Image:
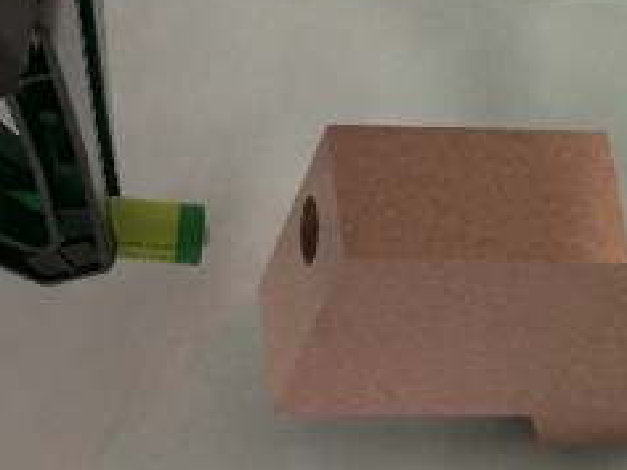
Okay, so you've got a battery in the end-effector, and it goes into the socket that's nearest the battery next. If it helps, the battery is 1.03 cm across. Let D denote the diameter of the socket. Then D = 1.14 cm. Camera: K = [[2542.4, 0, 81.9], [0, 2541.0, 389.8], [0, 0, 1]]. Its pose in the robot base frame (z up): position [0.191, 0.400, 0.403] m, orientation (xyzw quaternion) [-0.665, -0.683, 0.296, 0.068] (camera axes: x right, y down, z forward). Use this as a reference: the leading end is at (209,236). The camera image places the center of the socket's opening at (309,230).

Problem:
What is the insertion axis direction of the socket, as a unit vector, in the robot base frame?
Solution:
[-0.18, 0.88, -0.44]

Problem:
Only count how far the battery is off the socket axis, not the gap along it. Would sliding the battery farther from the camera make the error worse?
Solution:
Yes

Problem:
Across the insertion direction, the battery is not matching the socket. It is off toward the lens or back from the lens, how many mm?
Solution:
Back from the lens, 8 mm.

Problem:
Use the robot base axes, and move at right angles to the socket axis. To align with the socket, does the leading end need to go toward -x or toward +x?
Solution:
+x

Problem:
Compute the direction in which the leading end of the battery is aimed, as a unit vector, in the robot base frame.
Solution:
[-0.02, 0.94, -0.34]

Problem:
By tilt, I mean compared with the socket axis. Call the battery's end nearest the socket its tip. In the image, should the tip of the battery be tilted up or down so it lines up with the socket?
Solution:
up

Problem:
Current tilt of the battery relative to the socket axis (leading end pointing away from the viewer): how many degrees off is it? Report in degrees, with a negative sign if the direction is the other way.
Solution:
-10.7

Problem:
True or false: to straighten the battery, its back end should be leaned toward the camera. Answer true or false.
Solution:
true

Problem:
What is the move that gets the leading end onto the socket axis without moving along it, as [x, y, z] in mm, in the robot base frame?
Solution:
[3.0, 3.7, 6.2]

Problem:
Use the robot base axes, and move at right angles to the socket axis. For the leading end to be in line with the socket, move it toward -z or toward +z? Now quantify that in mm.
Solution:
6 mm +z

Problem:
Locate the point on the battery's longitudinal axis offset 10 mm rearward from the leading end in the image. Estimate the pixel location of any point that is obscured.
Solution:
(148,230)

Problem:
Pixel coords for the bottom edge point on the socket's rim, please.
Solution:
(308,265)

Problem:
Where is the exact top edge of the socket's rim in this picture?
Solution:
(310,195)

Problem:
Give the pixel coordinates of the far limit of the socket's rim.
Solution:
(300,230)

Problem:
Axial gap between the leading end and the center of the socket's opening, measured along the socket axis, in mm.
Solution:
15 mm

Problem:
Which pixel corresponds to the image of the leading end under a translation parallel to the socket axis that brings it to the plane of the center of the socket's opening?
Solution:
(297,237)
